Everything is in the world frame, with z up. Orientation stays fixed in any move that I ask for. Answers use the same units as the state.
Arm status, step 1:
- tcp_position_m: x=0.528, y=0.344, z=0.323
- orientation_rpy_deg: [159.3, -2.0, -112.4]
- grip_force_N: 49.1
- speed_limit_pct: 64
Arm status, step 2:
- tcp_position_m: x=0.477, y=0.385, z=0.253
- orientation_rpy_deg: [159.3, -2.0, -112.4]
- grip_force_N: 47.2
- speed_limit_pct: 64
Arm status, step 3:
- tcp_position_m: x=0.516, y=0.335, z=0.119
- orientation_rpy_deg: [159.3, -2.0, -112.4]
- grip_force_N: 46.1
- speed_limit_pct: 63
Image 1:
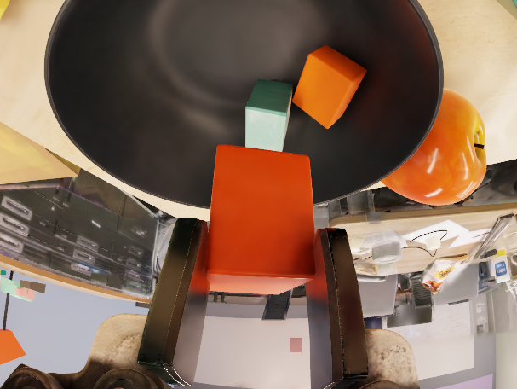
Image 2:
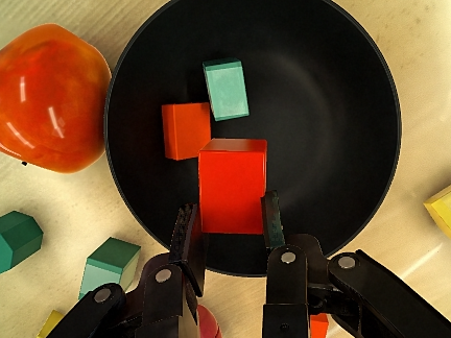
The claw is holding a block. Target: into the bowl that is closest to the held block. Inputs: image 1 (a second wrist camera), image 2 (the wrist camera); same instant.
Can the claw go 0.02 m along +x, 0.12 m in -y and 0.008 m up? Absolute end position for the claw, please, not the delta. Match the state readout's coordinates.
x=0.536, y=0.215, z=0.127

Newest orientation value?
[159.3, -2.0, -112.4]

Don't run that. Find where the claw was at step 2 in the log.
x=0.477, y=0.385, z=0.253
